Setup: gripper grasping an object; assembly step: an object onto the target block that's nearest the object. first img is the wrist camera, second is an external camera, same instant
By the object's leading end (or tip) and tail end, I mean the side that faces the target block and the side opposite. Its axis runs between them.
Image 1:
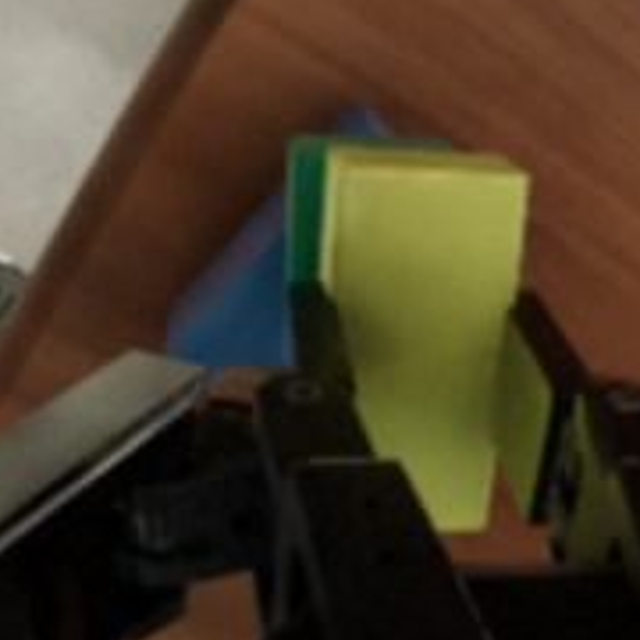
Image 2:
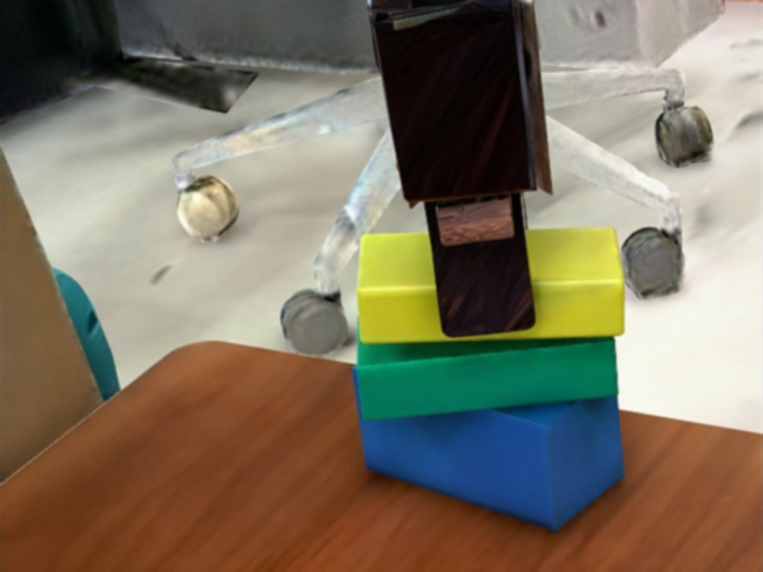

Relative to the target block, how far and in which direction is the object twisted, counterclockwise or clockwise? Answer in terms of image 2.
It's twisted 2° clockwise.

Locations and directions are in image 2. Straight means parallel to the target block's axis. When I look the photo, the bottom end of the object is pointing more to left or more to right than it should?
left

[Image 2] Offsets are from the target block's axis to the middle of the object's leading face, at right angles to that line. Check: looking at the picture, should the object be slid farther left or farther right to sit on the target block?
Farther left

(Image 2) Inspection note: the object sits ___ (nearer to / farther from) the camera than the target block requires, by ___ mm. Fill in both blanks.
Nearer to, 4.6 mm

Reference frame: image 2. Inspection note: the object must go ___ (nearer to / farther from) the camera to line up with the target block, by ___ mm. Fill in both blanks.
Farther from, 4.6 mm
